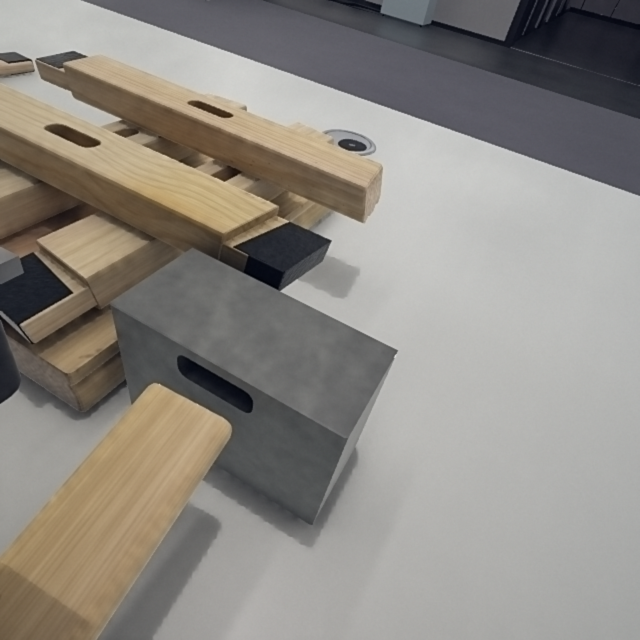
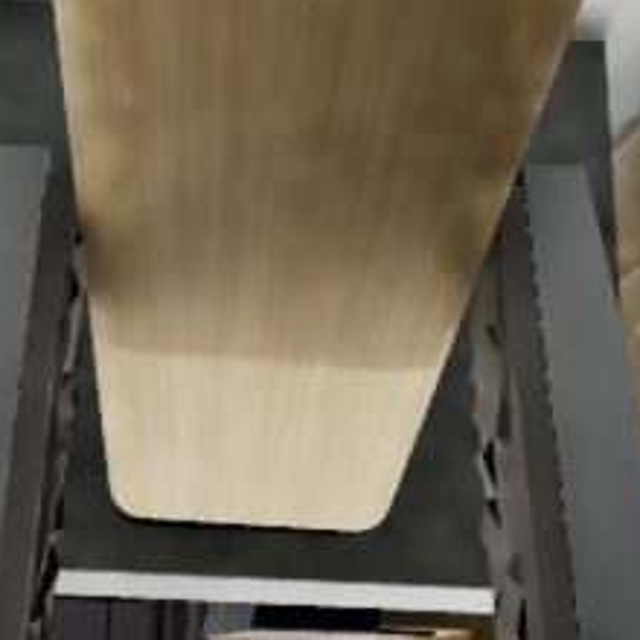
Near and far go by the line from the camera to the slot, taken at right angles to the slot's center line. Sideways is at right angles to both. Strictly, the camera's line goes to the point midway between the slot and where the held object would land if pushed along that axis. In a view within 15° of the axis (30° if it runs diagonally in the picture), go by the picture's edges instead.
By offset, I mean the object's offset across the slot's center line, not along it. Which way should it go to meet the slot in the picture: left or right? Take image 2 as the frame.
Right

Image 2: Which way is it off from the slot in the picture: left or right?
Left

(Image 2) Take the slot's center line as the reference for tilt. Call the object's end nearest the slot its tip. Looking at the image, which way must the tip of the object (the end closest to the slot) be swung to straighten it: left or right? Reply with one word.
left

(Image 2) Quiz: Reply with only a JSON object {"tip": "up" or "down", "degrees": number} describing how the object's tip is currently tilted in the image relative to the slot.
{"tip": "down", "degrees": 8.0}

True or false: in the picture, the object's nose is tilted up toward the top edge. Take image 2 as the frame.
False

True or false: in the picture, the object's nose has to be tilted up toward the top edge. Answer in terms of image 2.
True

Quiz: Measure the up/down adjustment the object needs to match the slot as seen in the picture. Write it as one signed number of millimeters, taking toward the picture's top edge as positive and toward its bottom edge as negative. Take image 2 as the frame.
+1.4 mm

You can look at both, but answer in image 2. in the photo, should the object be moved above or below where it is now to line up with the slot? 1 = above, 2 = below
1

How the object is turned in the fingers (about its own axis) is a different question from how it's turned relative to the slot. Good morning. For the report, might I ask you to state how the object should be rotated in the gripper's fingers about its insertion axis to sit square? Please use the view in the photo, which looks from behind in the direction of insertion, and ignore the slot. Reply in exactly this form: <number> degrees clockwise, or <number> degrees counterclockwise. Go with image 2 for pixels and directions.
2.0 degrees counterclockwise

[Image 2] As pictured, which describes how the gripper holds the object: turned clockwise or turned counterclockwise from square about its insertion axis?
It's held turned clockwise from square.

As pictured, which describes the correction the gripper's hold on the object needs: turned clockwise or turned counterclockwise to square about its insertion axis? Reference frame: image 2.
It needs to be turned counterclockwise.
